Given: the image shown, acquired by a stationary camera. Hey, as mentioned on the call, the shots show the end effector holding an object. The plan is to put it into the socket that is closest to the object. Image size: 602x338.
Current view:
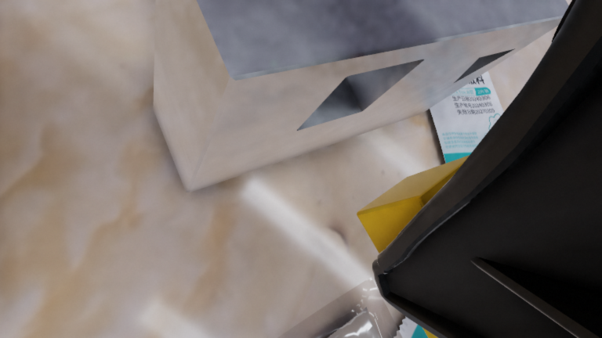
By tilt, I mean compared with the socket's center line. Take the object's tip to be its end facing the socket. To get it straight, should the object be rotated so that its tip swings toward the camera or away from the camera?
Away from the camera
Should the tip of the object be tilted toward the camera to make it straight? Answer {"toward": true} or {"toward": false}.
{"toward": false}
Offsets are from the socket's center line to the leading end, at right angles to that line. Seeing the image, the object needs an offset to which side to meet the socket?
The left
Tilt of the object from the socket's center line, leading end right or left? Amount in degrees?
4° left
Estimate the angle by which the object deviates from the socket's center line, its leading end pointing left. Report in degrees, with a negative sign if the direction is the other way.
4
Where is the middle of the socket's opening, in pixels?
(356, 97)
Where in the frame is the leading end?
(411, 184)
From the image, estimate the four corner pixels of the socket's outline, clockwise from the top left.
(346, 76), (425, 58), (362, 111), (295, 131)
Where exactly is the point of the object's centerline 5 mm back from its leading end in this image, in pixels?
(421, 201)
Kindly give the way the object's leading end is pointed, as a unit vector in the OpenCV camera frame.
[-0.50, -0.86, 0.03]
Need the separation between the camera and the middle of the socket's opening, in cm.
9.7 cm
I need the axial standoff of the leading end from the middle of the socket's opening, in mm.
27.7
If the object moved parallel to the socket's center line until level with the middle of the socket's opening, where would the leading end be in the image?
(365, 92)
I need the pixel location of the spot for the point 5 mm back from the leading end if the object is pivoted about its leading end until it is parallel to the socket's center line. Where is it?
(420, 201)
